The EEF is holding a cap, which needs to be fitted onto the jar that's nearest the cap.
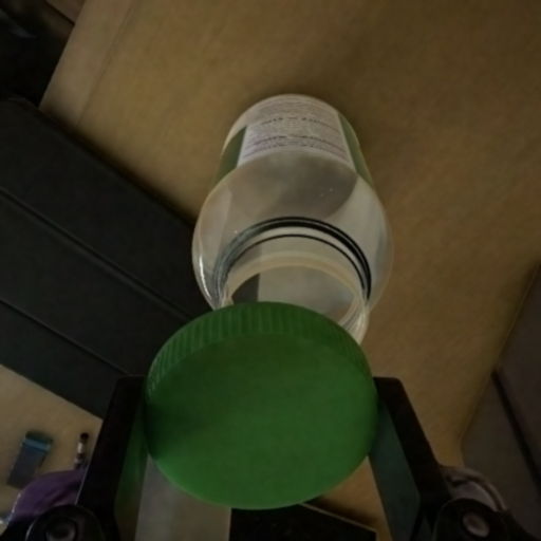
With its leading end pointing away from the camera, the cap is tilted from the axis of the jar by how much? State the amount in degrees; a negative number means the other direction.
5
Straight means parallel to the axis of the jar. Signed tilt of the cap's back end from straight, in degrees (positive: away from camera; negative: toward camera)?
-5°
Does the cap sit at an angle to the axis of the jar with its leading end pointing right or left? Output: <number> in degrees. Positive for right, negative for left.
-5
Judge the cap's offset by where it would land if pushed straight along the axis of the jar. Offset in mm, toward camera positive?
1.9 mm
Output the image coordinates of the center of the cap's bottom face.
(260, 398)
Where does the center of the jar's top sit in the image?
(292, 325)
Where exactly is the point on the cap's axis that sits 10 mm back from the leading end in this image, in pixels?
(262, 426)
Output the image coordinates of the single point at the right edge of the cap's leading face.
(371, 395)
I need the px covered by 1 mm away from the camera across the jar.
2.5
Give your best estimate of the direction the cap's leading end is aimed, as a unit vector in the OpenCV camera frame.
[-0.06, -0.46, 0.89]
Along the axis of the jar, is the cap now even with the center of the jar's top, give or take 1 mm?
no
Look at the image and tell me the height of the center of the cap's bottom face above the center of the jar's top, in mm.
33.9
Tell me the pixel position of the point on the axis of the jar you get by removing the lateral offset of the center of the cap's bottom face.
(293, 404)
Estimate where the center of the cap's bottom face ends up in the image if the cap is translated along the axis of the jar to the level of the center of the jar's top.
(265, 319)
